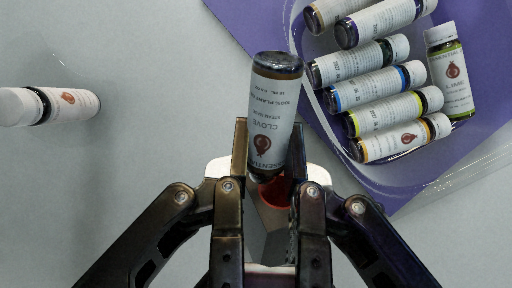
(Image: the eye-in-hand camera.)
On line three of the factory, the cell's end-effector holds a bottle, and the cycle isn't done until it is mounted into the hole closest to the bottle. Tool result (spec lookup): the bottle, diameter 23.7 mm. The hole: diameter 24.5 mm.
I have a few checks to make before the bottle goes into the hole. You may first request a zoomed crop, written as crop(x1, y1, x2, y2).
crop(90, 10, 360, 280)
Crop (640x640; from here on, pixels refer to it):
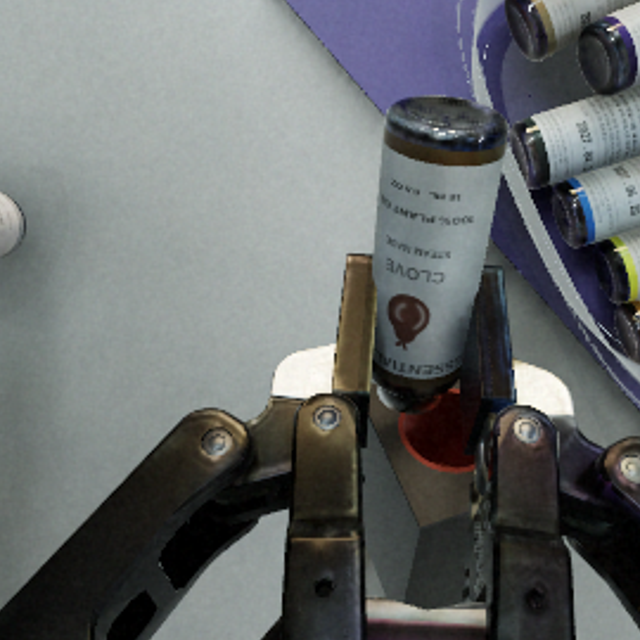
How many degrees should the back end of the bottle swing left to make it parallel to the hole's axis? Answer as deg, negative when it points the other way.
-1.4
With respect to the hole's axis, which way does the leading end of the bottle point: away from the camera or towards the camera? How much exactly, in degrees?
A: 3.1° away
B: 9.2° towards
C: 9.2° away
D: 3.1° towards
B
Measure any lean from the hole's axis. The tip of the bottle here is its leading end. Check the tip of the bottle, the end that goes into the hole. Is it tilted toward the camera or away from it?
Toward the camera
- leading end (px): [409, 391]
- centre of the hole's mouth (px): [449, 427]
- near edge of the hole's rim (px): [443, 466]
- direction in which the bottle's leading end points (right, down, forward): [-0.09, 0.82, 0.57]
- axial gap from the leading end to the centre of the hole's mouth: 13.8 mm
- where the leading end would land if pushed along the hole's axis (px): [404, 425]
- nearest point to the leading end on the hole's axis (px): [457, 394]
